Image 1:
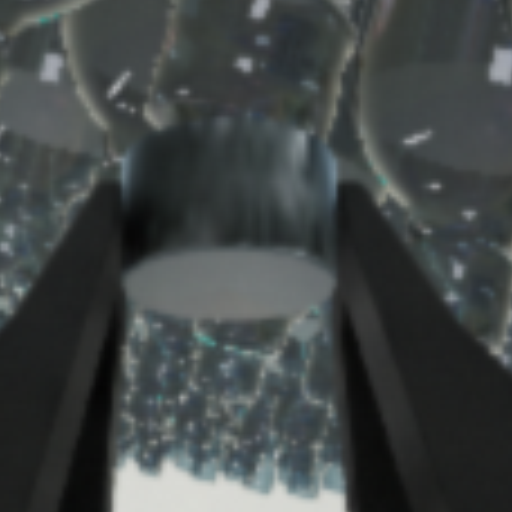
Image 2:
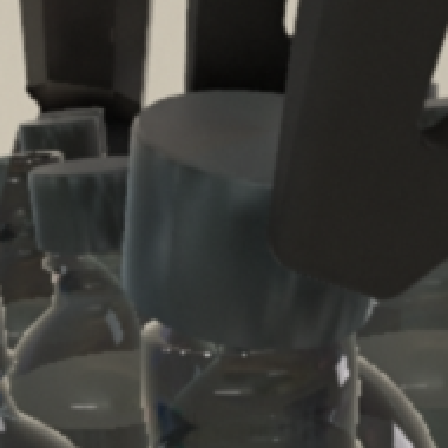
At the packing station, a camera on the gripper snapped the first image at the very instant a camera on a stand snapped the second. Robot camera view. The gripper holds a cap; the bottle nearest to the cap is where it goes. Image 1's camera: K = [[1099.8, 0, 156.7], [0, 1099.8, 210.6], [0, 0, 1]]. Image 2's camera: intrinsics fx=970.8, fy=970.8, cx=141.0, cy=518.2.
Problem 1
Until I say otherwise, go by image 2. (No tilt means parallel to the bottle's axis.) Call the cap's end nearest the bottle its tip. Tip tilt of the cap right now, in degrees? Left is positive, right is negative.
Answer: +11°
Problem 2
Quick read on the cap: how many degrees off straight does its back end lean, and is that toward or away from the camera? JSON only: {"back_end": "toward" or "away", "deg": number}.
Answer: {"back_end": "toward", "deg": 12}
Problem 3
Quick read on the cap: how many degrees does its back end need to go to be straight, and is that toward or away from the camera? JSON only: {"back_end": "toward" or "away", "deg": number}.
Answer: {"back_end": "away", "deg": 12}
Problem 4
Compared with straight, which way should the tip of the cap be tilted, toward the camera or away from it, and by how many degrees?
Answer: Toward the camera, 12°
